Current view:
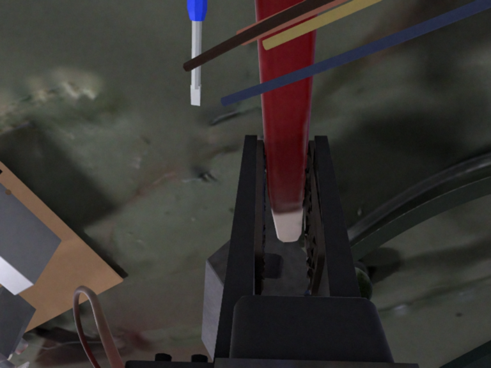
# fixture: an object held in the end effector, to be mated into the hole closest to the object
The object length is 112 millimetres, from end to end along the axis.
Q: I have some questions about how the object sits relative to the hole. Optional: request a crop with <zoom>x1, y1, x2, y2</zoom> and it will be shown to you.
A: <zoom>180, 50, 420, 290</zoom>
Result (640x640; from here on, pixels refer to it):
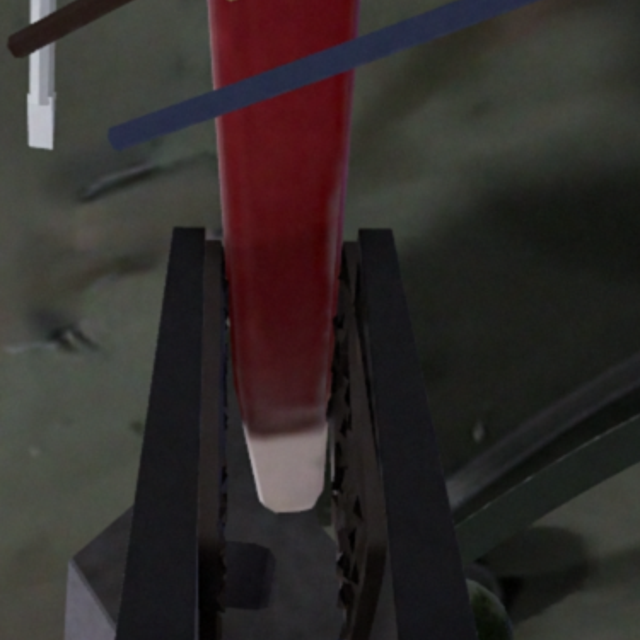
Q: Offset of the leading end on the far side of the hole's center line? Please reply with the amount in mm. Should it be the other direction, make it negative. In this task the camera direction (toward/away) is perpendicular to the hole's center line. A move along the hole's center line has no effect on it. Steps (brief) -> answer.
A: Leading end at (287, 490), hole at (224, 572)
Gap along the axis ≈ 17.2 mm
Pushed straight in, it lands at (272, 581)
Its miss has a component of 0.4 px toward the camera
Scale that way ≈ 4.38 px/mm
Offset = 0.4 / 4.38 = 0.1 mm
Answer: -0.1
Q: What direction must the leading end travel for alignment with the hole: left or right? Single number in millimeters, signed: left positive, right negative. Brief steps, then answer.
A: Leading end at (287, 490), hole at (224, 572)
Gap along the axis ≈ 17.2 mm
Pushed straight in, it lands at (272, 581)
Its miss has a component of 48.2 px right
Scale that way ≈ 6.66 px/mm
Offset = 48.2 / 6.66 = 7.2 mm
Answer: 7.2
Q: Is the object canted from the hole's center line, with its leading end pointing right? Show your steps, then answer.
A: Leading end at (287, 490)
50 mm back along its center line: (281, 167)
If it were straight, that would be at (344, 165)
The difference has a component of 62.2 px left
At about 8.26 px/mm, that's 62.2 / 8.26 = 7.5 mm
Its tail end leans asin(7.5 / 50) = 9° that way, so its leading end points right
Answer: Yes
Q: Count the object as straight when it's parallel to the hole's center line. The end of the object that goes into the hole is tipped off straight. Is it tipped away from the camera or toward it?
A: away
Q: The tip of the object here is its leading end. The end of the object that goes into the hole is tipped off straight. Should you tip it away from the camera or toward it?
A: toward
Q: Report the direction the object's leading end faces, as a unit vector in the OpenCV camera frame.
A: [0.07, 0.84, 0.53]
